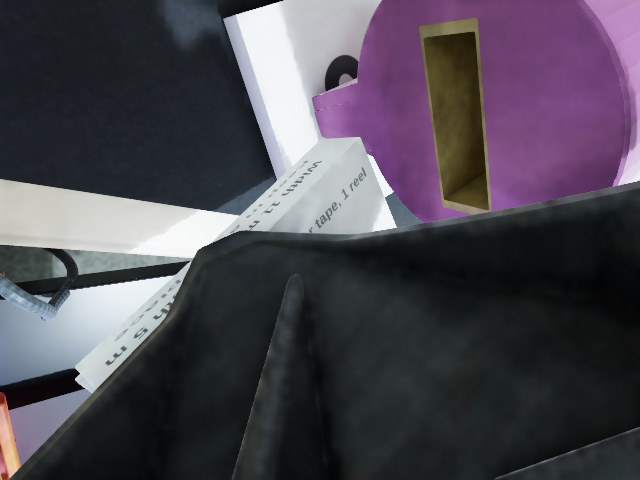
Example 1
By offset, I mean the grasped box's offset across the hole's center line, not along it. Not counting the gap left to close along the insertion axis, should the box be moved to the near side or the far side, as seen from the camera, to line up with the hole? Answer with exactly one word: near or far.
near

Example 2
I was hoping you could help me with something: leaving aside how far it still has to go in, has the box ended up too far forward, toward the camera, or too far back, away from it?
back

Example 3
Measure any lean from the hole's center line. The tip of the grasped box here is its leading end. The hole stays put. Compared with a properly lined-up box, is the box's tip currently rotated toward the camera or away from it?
The tip is rotated 6.6° away from the camera.

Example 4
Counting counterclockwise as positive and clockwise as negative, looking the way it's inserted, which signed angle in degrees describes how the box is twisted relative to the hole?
1.9°

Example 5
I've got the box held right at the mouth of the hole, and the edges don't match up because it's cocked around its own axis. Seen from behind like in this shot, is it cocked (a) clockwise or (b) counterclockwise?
b

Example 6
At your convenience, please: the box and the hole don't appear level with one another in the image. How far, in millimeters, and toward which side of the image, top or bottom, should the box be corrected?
Toward the top, 5.2 mm

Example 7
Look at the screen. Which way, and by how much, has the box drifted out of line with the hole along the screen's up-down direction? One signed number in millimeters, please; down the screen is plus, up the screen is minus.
+5.2 mm

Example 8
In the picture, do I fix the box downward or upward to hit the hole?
Fix it upward in the picture.

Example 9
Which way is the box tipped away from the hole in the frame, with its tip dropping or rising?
rising
